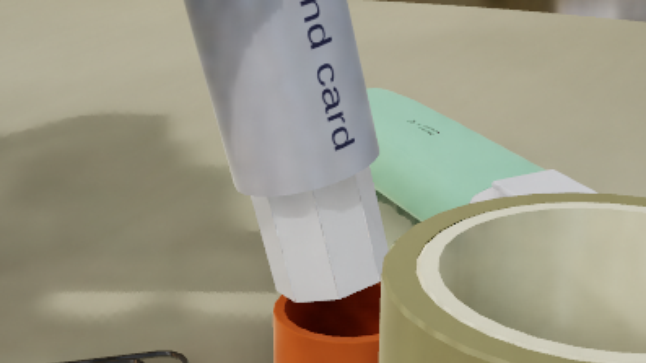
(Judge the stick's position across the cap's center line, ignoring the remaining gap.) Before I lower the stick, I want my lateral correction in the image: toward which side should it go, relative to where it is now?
The right.
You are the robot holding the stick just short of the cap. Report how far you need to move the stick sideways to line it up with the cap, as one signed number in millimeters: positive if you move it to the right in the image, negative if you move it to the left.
+1.9 mm
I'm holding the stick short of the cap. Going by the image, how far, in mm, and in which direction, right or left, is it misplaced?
1.9 mm, left
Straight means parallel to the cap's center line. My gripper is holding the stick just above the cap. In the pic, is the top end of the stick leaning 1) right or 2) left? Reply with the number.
2
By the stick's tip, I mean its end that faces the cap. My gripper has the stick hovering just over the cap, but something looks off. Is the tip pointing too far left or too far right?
Too far right.
